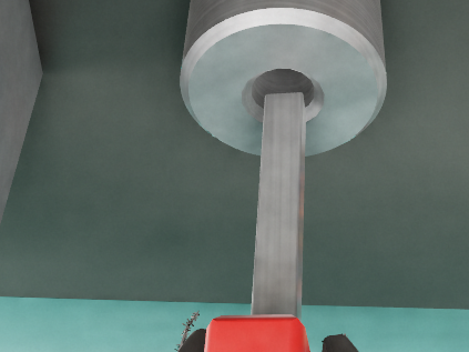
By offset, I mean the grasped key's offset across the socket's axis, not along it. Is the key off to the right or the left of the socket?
It's off to the right.
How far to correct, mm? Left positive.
1 mm
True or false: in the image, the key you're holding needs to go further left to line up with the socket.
True
